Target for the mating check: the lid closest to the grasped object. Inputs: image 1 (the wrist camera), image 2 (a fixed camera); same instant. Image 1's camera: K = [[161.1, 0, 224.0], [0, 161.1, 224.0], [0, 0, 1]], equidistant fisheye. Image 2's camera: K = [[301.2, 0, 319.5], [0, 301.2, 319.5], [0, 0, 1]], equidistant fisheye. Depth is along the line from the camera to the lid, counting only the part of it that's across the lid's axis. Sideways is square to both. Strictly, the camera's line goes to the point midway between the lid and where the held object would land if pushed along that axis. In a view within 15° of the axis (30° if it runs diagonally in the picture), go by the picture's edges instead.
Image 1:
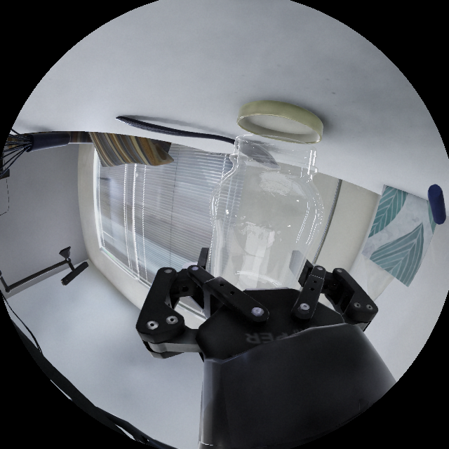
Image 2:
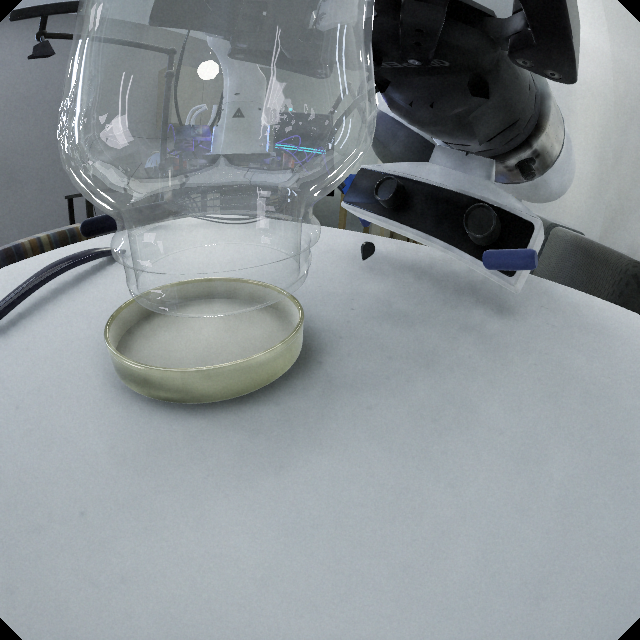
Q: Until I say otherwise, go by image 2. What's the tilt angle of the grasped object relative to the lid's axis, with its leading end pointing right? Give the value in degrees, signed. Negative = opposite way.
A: 2
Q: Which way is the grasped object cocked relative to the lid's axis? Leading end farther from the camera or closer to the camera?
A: farther
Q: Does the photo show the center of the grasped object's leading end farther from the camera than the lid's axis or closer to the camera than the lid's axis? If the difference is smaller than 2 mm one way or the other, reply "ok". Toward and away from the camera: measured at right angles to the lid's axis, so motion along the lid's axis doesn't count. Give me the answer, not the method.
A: farther
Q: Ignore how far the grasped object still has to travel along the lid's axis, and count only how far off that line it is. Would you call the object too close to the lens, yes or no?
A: No
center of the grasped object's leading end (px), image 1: (276,142)
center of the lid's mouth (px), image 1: (279,131)
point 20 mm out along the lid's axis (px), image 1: (275,155)
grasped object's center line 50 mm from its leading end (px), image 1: (267,208)
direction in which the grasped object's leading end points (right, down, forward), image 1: [0.07, -0.92, -0.39]
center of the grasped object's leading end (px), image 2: (217,270)
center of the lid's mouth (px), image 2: (202,310)
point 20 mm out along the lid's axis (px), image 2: (197,249)
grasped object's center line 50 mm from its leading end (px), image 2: (215,110)
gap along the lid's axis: 11.3 mm
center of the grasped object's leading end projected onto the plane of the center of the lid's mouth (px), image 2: (219,303)
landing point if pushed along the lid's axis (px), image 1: (278,128)
